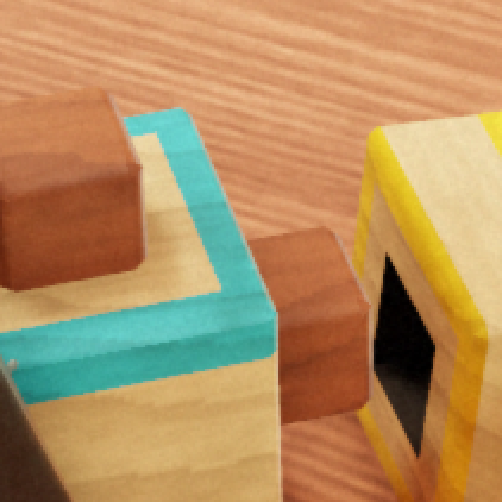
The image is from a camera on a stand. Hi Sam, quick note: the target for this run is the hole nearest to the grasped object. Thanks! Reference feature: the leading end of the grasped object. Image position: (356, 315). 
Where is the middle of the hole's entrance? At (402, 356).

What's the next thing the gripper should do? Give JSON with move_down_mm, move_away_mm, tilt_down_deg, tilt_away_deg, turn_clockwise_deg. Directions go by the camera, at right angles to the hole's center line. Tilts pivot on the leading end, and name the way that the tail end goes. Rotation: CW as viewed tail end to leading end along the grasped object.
{"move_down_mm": 4.3, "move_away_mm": 6.2, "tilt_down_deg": -3, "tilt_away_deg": -6, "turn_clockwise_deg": 2}
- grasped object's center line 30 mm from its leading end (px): (34, 377)
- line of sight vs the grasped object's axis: 78°
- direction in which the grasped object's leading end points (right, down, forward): [0.95, -0.19, 0.24]
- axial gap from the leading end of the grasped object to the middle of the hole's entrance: 5.9 mm
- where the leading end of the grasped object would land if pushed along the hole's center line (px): (416, 307)
